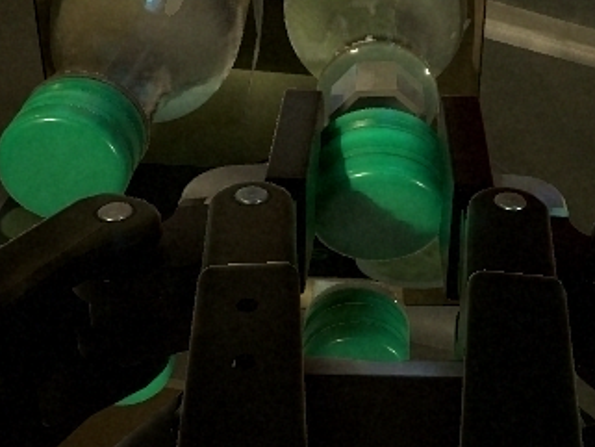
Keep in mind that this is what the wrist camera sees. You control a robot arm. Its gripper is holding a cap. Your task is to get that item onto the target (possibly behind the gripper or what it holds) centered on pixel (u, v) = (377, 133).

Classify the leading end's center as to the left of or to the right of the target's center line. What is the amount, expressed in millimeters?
0.0 mm
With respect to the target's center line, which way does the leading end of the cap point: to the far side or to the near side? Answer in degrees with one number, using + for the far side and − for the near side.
-15.2
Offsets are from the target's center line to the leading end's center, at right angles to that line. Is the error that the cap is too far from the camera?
Yes
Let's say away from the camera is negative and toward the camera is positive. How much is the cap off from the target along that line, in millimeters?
-1.9 mm
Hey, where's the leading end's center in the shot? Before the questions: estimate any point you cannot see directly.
[378, 155]
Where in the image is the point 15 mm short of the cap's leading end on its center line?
[377, 214]
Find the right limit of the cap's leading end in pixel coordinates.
[443, 155]
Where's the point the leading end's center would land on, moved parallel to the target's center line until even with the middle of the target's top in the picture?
[378, 141]
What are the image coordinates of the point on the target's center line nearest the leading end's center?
[377, 146]
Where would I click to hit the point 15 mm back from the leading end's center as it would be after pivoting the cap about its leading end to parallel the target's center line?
[377, 198]
